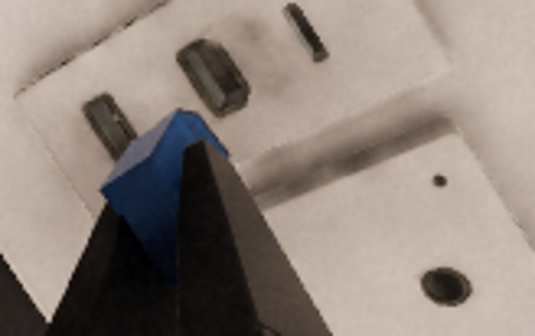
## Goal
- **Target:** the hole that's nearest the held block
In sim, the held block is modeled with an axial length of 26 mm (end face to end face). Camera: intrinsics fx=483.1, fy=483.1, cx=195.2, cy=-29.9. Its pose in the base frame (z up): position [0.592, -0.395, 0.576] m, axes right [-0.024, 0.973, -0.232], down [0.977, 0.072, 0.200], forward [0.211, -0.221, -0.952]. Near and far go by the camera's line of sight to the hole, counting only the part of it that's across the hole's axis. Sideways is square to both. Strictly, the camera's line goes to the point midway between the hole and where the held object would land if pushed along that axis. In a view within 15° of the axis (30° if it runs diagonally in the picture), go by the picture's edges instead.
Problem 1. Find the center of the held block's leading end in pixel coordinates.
(198, 143)
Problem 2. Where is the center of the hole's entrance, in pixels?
(215, 76)
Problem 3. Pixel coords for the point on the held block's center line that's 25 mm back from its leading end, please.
(163, 221)
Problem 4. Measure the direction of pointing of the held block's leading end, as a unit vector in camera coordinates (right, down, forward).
[0.24, -0.18, 0.95]
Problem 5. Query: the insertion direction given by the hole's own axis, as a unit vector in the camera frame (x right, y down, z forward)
[0.23, -0.20, 0.95]
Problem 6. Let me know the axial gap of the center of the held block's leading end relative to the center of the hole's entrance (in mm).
31.3 mm
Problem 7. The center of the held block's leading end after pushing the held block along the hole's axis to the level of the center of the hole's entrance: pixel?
(224, 81)
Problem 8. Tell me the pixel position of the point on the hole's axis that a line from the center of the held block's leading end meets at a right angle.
(187, 136)
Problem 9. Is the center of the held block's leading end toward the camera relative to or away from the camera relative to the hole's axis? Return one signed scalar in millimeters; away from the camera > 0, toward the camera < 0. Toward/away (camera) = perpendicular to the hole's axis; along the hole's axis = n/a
0.3
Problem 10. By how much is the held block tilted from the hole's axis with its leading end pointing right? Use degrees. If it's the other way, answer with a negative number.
1
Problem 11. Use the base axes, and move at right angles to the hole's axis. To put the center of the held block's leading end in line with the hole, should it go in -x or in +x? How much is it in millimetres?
-x, 1.2 mm
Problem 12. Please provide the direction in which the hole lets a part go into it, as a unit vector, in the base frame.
[0.00, 0.00, -1.00]
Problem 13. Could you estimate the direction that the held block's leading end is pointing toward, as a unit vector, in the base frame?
[0.02, 0.01, -1.00]
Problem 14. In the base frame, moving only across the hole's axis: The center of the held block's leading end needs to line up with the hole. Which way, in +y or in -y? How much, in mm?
-y, 2.4 mm
